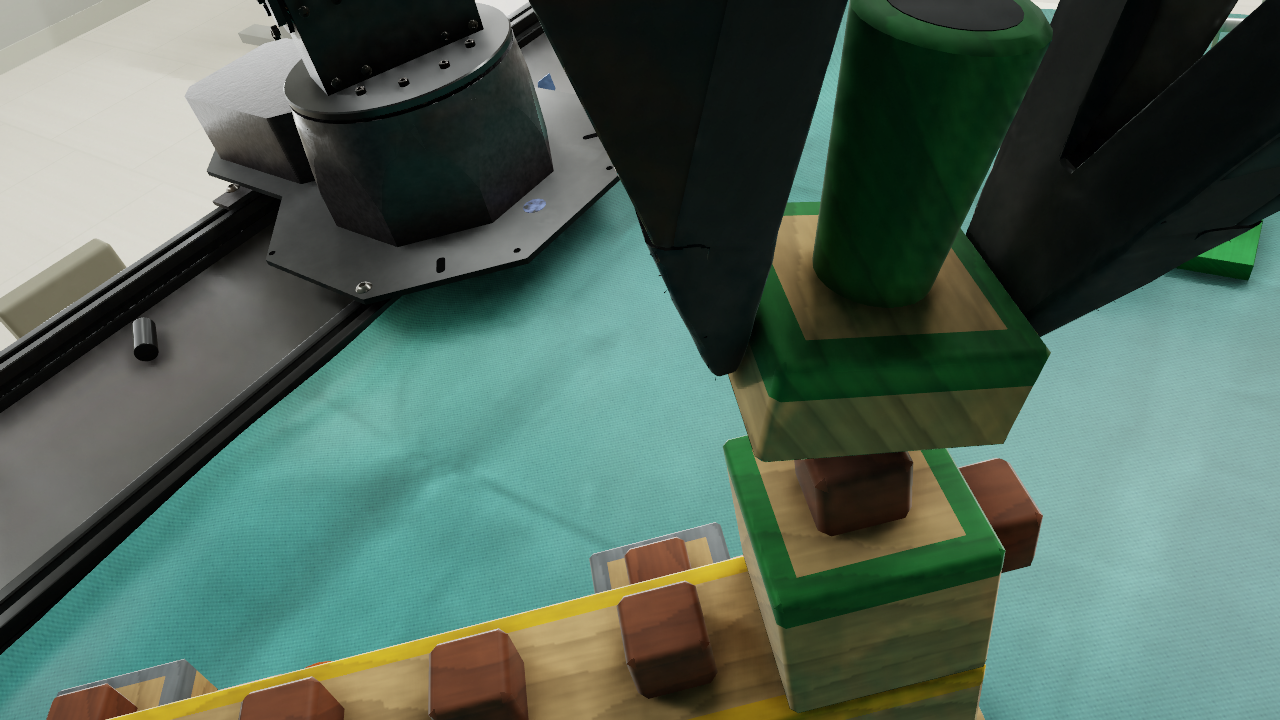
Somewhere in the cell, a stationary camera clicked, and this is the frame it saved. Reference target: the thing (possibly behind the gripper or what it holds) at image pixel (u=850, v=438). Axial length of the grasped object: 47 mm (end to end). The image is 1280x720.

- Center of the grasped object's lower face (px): (842, 367)
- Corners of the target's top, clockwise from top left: (790, 417), (878, 394), (914, 461), (819, 486)
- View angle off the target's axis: 40°
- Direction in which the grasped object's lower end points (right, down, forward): [-0.07, 0.73, 0.68]
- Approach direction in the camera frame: [0.18, 0.71, 0.68]
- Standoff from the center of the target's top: 10 mm
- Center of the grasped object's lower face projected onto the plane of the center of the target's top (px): (844, 419)
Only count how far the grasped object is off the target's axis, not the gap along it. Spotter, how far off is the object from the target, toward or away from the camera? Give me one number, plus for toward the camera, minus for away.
-4 mm
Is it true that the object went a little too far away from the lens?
Yes
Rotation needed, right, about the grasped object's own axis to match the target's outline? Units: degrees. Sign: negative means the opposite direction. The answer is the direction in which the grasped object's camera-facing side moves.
1
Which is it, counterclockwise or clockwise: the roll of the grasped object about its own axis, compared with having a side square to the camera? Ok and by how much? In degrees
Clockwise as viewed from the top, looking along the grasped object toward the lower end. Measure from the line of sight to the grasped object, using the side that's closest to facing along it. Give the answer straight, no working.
Counterclockwise, 29°
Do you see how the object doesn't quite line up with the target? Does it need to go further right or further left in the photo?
It needs to go further right.
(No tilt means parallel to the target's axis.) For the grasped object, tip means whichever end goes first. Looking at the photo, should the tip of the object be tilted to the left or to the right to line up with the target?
To the right.
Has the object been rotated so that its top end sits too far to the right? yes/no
yes
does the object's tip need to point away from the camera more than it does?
yes
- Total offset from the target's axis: 4 mm
